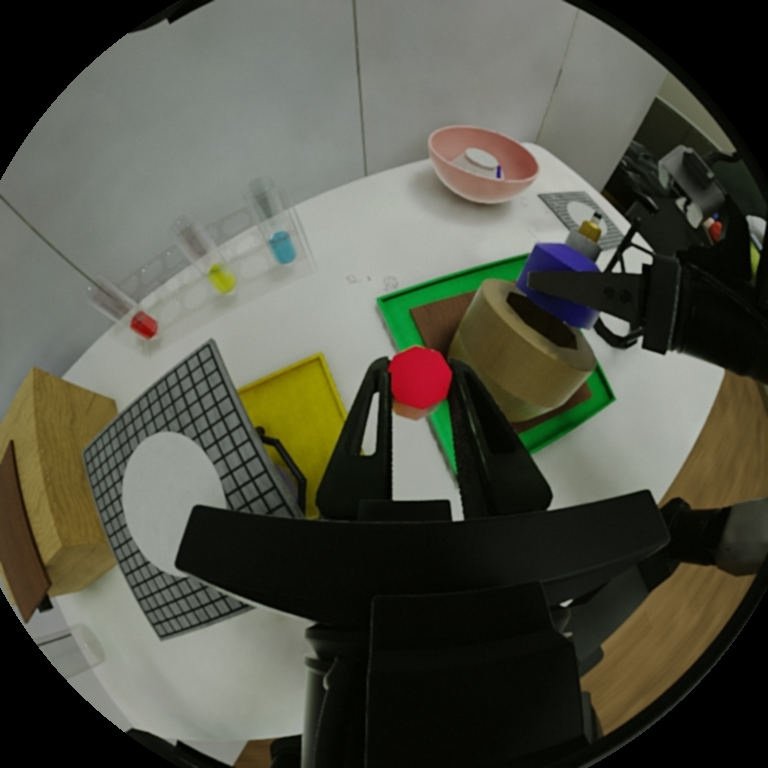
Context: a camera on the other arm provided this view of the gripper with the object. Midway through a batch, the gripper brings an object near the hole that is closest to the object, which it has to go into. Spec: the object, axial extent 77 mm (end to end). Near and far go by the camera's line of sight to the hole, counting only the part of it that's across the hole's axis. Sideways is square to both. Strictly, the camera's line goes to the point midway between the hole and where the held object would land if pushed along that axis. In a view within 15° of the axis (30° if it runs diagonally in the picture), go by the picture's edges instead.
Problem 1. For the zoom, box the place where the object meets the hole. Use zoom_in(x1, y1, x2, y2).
zoom_in(430, 170, 680, 420)
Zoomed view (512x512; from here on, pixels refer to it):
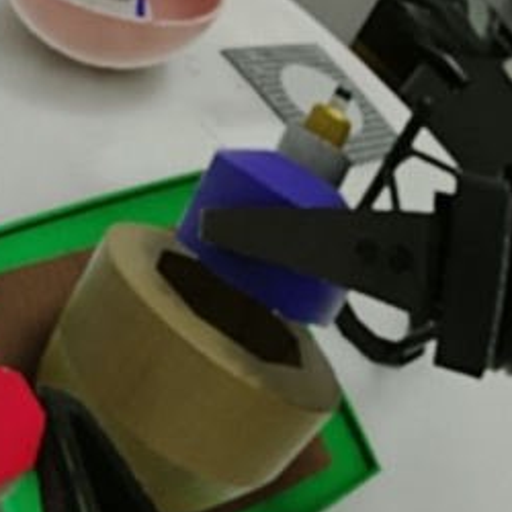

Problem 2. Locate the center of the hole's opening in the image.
[232, 305]

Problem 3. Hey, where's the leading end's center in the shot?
[251, 273]

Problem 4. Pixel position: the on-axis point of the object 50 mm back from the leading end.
[313, 155]

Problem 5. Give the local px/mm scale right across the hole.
2.7

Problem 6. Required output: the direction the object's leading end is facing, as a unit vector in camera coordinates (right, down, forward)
[-0.26, 0.72, 0.64]

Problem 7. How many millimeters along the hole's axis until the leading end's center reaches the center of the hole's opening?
14.7 mm

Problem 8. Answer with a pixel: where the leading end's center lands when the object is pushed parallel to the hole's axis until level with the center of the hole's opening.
[231, 304]

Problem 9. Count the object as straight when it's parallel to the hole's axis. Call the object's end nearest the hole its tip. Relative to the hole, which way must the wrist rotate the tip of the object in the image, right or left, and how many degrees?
Left, 3.8 degrees

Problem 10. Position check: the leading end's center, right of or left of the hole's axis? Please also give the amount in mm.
Left, 0.6 mm

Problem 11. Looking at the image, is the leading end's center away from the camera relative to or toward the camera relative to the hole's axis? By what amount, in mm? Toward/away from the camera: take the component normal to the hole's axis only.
Can't tell exactly from this view: probably between 3.0 mm toward and 9.0 mm away. I'd look again from closer, or from another side.

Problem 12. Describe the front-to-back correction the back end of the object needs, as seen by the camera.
Leaning toward the camera
